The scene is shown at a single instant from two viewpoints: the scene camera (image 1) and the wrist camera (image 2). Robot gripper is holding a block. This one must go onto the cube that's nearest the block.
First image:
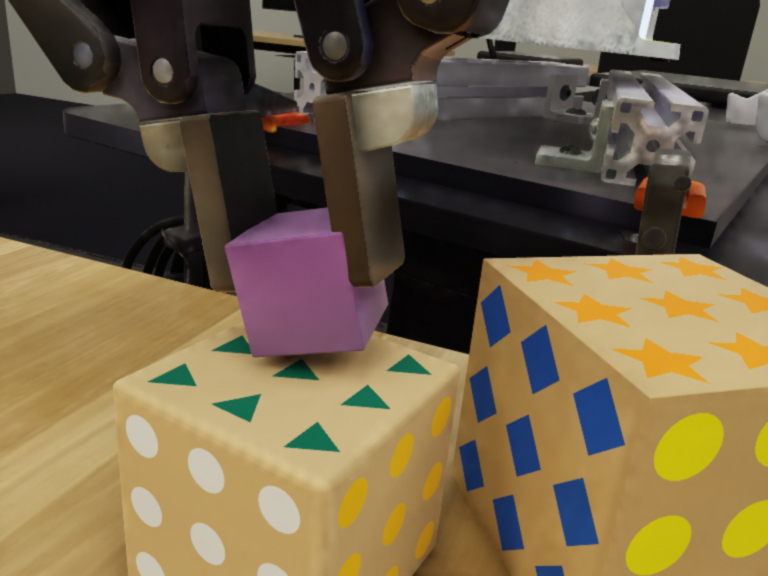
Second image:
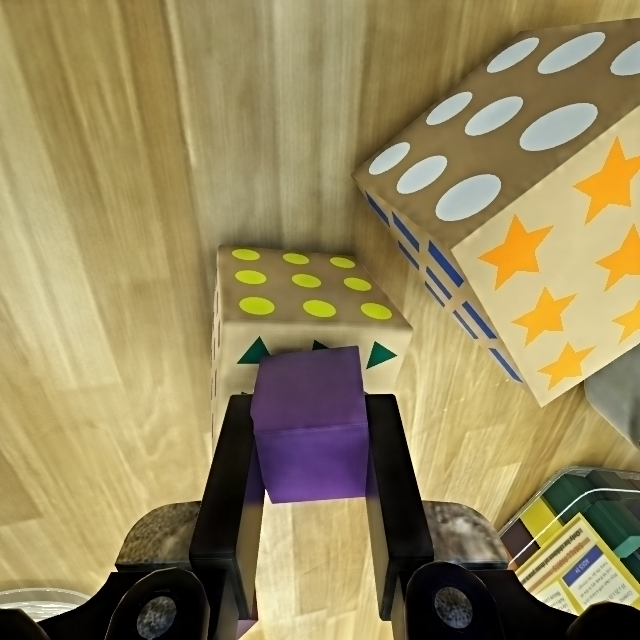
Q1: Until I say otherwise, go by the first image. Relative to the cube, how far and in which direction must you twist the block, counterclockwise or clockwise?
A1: Twist it 20° clockwise.
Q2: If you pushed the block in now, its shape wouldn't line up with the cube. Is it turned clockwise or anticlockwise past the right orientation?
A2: It's turned anticlockwise past it.
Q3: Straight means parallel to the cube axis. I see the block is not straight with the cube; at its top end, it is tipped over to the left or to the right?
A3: It is tipped to the left.
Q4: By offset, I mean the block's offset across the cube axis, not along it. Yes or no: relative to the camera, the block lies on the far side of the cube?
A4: Yes
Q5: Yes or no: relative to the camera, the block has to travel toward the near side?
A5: Yes
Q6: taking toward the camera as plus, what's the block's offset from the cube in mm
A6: -10 mm
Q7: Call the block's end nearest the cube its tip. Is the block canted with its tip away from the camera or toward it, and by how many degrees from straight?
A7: Tip toward the camera, 4°
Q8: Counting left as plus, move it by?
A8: 5 mm
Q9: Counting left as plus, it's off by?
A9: -5 mm
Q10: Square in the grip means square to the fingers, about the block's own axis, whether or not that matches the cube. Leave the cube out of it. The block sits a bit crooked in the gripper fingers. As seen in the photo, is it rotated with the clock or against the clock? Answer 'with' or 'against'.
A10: against
